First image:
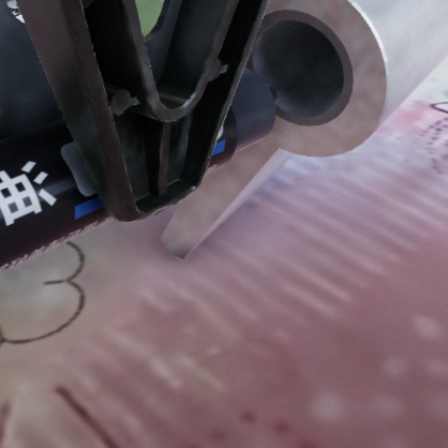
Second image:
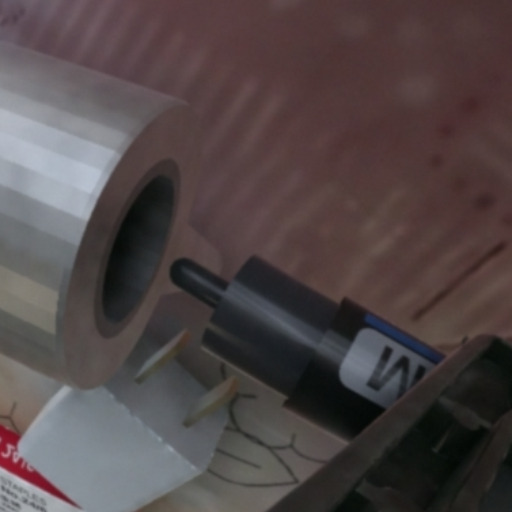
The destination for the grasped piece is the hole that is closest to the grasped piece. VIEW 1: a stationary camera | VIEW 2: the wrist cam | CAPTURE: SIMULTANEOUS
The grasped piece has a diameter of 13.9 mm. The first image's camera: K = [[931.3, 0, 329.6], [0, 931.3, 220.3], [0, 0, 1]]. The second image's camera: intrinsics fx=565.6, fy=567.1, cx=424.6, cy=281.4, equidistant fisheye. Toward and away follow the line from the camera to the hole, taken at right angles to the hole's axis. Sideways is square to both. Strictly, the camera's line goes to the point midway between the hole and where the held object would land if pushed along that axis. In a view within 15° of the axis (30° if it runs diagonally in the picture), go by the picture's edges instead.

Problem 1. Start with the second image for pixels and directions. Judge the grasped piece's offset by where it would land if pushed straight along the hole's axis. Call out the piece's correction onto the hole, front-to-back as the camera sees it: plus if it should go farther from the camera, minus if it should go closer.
-4 mm
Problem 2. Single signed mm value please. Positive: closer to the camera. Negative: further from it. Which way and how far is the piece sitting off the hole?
-4
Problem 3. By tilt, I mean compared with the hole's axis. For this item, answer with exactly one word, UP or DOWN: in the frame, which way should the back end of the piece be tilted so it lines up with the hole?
UP
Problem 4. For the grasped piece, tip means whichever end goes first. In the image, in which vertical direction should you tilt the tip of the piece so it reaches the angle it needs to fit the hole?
Down
